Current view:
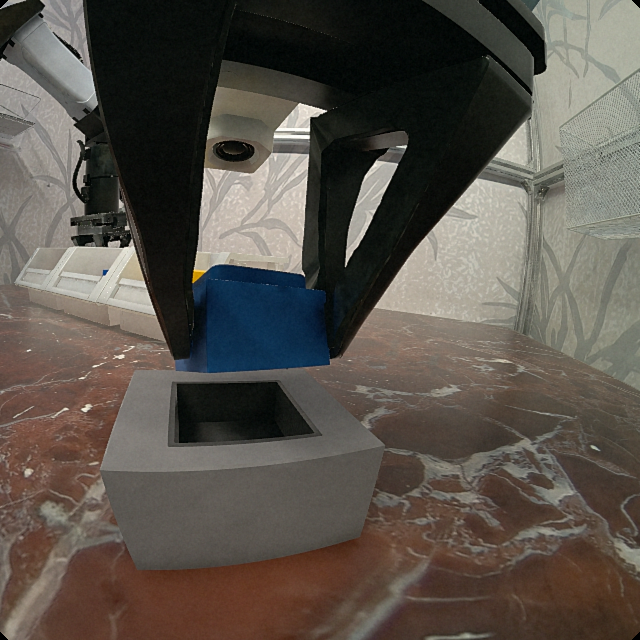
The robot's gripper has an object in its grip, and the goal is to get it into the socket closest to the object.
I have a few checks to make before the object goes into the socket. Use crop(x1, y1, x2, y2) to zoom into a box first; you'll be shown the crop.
crop(100, 260, 380, 540)
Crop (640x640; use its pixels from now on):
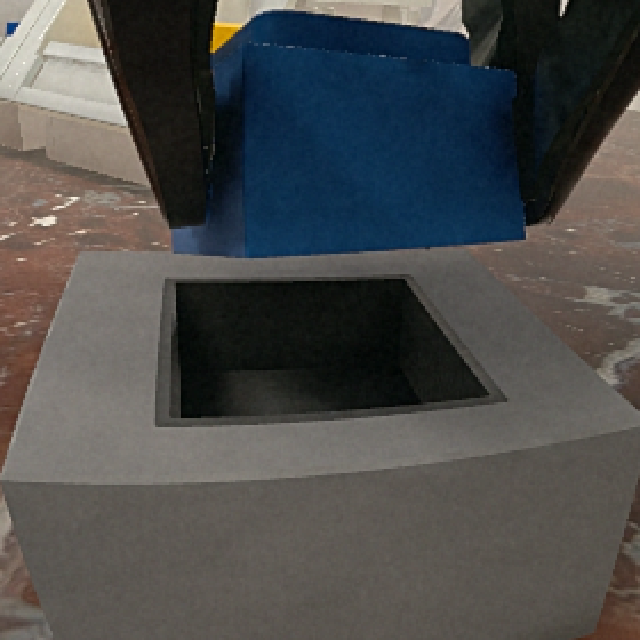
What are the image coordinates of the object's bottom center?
(334, 249)
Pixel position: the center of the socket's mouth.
(309, 335)
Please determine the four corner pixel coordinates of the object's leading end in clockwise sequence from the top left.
(172, 253), (386, 243), (527, 240), (246, 259)
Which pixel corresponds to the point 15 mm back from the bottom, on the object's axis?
(328, 122)
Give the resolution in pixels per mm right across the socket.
8.3
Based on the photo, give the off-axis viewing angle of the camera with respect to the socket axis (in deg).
63
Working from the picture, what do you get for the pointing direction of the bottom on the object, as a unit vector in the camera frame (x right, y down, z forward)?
[0.06, 0.99, -0.12]
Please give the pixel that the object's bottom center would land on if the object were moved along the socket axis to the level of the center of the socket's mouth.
(331, 331)
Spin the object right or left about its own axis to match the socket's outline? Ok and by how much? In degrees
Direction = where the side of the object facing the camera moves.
15° left
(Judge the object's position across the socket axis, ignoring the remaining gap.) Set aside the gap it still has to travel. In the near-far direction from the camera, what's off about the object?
It's too far from the camera.
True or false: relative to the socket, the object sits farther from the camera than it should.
True
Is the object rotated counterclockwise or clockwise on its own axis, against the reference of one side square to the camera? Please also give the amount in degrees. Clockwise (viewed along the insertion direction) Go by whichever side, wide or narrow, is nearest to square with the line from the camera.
25° counterclockwise
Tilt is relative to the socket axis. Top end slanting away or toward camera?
away
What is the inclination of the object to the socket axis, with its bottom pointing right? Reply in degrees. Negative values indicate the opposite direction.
+6
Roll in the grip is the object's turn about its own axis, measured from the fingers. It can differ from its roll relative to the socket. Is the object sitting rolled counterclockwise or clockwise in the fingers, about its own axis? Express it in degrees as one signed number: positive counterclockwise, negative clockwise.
+13
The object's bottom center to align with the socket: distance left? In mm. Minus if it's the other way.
+2.6
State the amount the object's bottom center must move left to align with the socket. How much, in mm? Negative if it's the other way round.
+2.6
